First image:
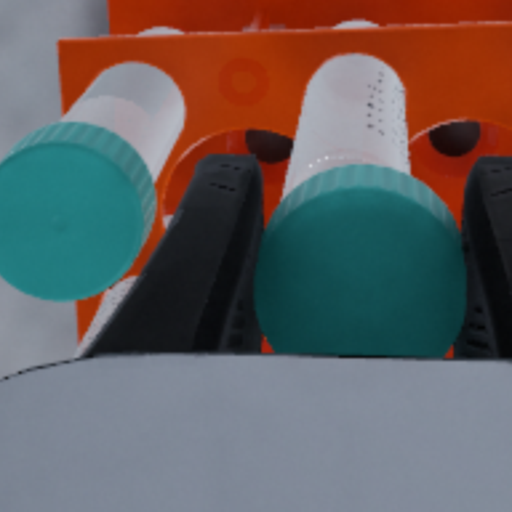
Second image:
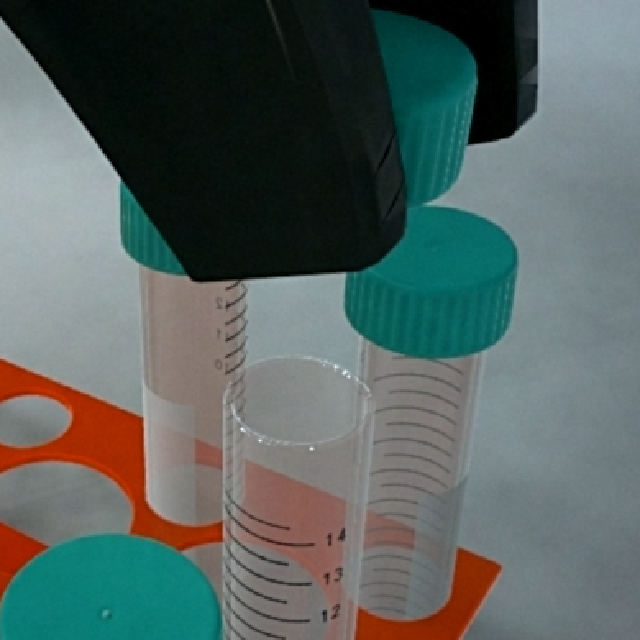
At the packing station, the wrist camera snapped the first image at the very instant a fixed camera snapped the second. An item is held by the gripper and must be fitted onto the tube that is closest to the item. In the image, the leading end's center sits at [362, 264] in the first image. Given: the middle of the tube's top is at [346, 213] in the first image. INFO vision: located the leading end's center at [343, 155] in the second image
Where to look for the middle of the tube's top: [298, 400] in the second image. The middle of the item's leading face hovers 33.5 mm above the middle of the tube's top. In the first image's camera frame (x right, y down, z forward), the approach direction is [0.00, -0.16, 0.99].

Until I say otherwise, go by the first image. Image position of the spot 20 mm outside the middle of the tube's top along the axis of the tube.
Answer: [342, 265]

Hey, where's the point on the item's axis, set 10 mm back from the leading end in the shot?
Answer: [360, 292]

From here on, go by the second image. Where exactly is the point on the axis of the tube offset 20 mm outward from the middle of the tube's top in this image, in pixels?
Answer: [305, 249]

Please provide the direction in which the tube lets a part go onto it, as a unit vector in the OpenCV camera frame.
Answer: [0.08, 0.83, 0.55]

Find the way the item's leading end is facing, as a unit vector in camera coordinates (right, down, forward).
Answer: [0.03, 0.81, 0.58]

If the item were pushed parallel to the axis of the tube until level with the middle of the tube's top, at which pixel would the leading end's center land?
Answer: [325, 427]

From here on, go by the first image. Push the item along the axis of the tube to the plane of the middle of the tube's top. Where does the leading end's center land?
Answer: [365, 177]

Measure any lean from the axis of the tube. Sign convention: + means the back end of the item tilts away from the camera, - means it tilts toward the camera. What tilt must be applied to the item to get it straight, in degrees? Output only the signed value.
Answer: +3.4

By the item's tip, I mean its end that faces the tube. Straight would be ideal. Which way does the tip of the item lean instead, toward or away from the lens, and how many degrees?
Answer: Away from the lens, 3.4°

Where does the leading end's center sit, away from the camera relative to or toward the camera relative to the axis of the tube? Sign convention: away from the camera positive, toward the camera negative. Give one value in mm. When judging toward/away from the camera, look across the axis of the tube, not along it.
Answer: -4.8

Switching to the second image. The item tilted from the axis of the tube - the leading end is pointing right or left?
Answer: Left

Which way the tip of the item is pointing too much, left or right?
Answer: It points too much to the left.
